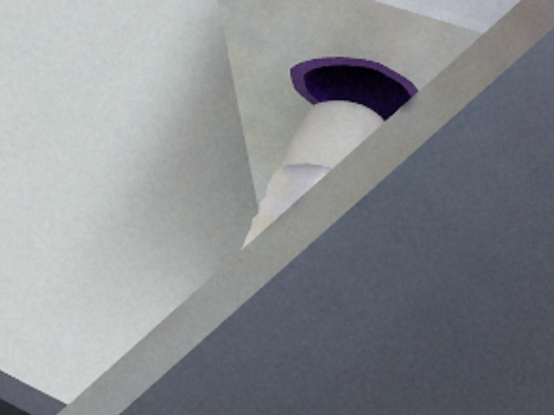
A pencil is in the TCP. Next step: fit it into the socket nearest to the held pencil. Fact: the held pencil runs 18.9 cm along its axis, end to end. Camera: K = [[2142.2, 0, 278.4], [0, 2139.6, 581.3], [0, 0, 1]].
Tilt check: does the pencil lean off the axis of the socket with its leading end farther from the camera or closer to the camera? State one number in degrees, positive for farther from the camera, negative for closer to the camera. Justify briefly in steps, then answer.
If it were straight, the pencil would be seen about 63° from end-on
It's seen about 61° from end-on
Its back end leans 63 - 61 = 2° closer to the camera, so its leading end points farther from the camera
Final answer: +2
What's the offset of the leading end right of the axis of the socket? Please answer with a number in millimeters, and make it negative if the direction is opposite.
0.0
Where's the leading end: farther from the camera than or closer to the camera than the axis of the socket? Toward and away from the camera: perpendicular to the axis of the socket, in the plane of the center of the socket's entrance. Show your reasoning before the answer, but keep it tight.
Leading end at [354, 122], socket at [364, 99]
Gap along the axis ≈ 0.6 mm
Pushed straight in, it lands at [357, 115]
Its miss has a component of 17.7 px farther from the camera
Scale that way ≈ 6.78 px/mm
Offset = 17.7 / 6.78 = 2.6 mm
Final answer: Farther
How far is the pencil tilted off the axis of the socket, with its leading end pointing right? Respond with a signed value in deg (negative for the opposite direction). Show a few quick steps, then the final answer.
Leading end at [354, 122]
10 mm back along its center line: [301, 241]
If it were straight, that would be at [301, 243]
The difference has a component of 0.1 px left
At about 14.51 px/mm, that's 0.1 / 14.51 = 0.0 mm
Its back end leans asin(0.0 / 10) = 0° that way
Final answer: 0
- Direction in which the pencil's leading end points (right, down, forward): [0.37, -0.88, 0.29]
